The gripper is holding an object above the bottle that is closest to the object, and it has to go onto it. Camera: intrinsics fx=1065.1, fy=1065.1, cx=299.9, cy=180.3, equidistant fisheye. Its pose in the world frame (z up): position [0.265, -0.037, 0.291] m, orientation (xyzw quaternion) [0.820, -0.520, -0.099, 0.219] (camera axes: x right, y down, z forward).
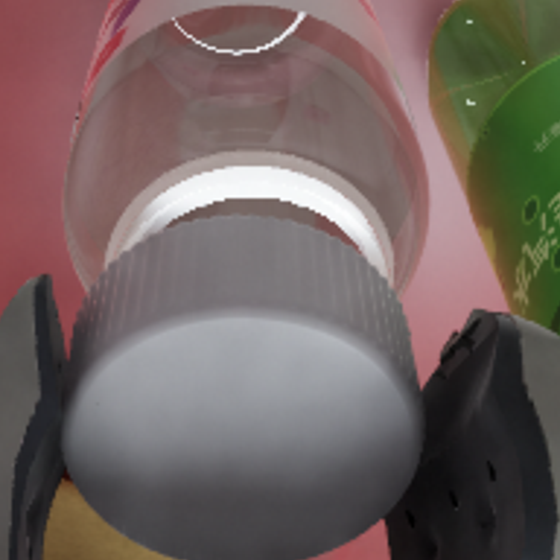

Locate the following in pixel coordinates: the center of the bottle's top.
(250,306)

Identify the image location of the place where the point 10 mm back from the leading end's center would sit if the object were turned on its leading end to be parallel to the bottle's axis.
(242,409)

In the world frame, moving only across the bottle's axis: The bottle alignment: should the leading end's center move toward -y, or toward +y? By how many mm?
4.5 mm -y

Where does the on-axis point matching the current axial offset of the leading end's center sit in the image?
(255,401)

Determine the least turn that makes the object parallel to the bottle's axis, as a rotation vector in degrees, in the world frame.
[0, 2, 0]

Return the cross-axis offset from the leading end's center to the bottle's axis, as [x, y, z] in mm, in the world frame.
[-5.6, -4.5, 0.0]

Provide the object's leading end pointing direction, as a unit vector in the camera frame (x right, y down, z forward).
[-0.05, -0.48, 0.87]

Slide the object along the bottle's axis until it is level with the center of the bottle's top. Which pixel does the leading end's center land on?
(238,266)

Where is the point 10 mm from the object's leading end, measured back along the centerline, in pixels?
(241,411)

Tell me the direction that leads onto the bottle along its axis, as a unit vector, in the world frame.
[0.00, 0.00, -1.00]

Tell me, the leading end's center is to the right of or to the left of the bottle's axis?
left

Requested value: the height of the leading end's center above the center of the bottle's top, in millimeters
21.7

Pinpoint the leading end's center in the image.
(241,358)

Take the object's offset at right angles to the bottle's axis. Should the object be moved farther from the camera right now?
Yes

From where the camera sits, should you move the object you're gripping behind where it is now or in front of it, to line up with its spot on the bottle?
Behind
